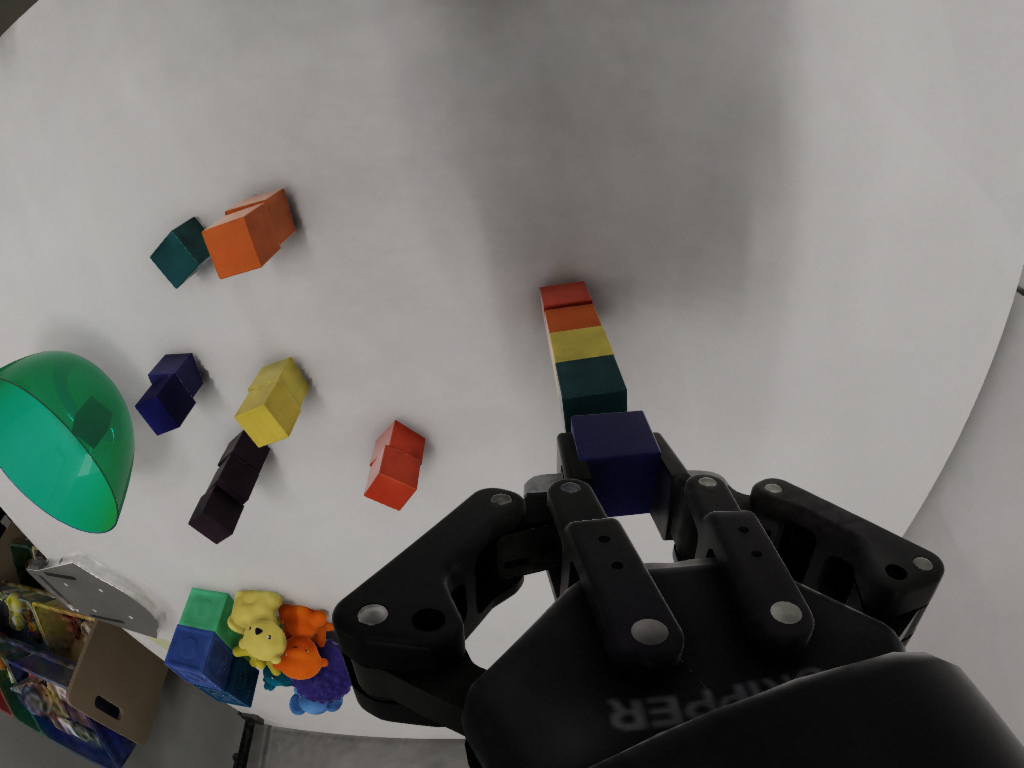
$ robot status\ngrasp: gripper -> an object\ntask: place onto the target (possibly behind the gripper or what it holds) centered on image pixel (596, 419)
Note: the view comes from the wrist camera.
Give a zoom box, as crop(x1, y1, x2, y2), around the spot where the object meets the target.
crop(490, 270, 730, 510)
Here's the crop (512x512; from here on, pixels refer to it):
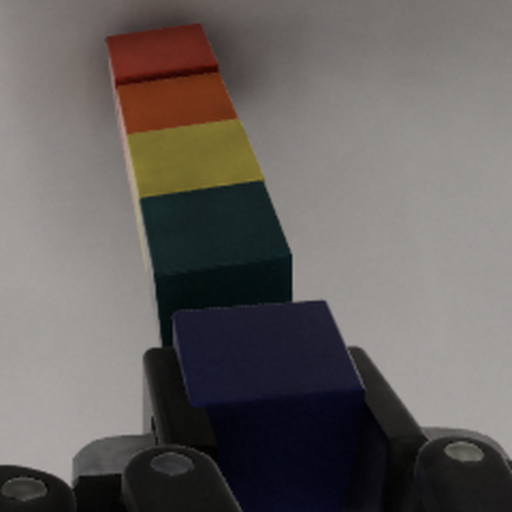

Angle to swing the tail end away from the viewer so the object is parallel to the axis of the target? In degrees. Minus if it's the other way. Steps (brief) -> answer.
Leading end at (248, 367)
20 mm back along its center line: (269, 442)
If it were straight, that would be at (272, 454)
The difference has a component of 11.3 px toward the viewer
At about 4.28 px/mm, that's 11.3 / 4.28 = 2.6 mm
Its tail end leans asin(2.6 / 20) = 7° that way, so its leading end points away from the viewer
Final answer: +7

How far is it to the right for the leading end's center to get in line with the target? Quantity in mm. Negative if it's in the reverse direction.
-1.4

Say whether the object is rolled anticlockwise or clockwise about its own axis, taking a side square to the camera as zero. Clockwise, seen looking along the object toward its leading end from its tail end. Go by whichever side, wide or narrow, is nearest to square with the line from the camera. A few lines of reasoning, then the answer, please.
Across its leading end, its midline runs from (173, 373) to (322, 361)
Square to the camera, that would run from (175, 388) to (321, 346)
So it's rolled about 14° clockwise
Final answer: Clockwise

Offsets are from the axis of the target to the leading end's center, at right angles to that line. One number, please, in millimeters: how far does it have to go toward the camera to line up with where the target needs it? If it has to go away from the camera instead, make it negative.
-5.4 mm

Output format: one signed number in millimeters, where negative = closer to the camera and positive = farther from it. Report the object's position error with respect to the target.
-5.4

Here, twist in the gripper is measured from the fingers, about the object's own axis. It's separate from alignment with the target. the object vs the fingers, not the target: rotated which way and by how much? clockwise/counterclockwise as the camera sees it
counterclockwise, 5°

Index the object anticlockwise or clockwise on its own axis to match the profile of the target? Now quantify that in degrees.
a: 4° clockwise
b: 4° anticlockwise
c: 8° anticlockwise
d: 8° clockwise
b

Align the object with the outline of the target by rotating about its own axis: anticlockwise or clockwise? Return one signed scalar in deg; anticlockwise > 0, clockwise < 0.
+4
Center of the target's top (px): (227, 318)
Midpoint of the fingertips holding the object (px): (249, 399)
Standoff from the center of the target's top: 19.7 mm
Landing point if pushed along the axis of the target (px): (228, 294)
